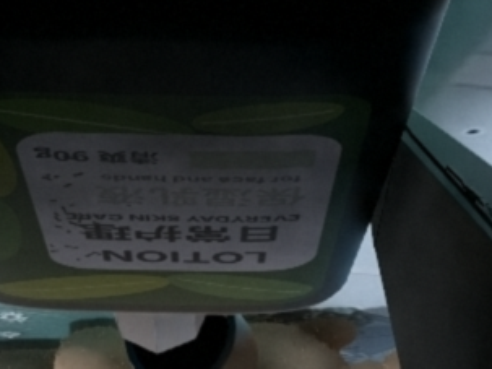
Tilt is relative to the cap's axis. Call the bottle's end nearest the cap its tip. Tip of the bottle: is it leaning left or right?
Left.
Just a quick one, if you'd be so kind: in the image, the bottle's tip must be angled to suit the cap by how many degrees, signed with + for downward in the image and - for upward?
-2°
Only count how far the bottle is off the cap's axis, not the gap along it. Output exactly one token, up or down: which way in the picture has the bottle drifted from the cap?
down
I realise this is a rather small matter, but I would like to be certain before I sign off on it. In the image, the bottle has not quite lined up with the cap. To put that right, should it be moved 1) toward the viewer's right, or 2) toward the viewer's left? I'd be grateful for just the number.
2
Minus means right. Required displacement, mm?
3.0 mm
